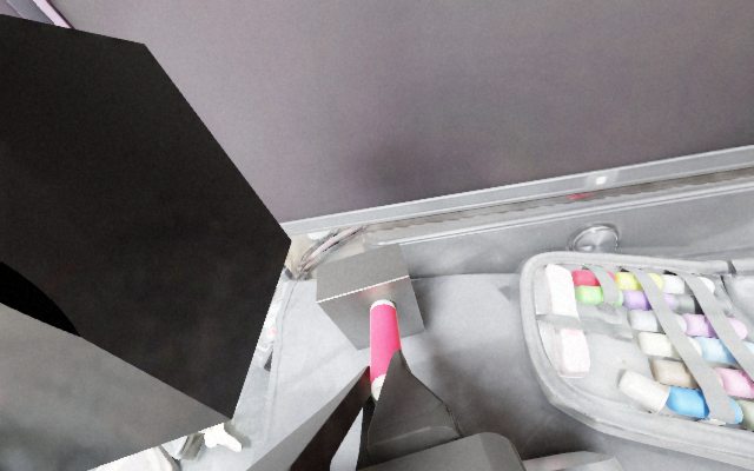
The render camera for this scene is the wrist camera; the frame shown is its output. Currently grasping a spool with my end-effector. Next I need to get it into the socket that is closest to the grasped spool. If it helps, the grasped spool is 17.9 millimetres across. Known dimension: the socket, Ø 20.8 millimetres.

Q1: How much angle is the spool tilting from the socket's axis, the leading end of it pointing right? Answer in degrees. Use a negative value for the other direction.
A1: +4
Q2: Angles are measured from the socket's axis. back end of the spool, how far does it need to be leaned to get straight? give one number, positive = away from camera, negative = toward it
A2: +17°
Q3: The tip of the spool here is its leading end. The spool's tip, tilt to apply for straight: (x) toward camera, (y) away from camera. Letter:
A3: x
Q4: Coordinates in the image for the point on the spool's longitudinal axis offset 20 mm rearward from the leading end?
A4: [384, 331]
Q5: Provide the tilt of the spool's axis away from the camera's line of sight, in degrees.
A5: 43
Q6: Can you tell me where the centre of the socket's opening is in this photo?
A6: [383, 308]
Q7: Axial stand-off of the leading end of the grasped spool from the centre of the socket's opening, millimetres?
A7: 5 mm
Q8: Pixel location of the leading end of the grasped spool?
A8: [382, 308]
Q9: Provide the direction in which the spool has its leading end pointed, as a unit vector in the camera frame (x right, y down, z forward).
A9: [-0.03, -0.45, 0.89]
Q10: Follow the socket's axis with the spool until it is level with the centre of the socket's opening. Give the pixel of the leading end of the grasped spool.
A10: [381, 302]
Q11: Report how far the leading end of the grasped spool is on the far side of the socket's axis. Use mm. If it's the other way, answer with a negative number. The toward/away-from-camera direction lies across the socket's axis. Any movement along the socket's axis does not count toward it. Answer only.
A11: -8
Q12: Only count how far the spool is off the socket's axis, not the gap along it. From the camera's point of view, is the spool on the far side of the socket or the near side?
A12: The near side
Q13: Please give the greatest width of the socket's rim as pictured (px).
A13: 29
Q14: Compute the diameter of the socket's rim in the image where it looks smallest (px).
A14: 15
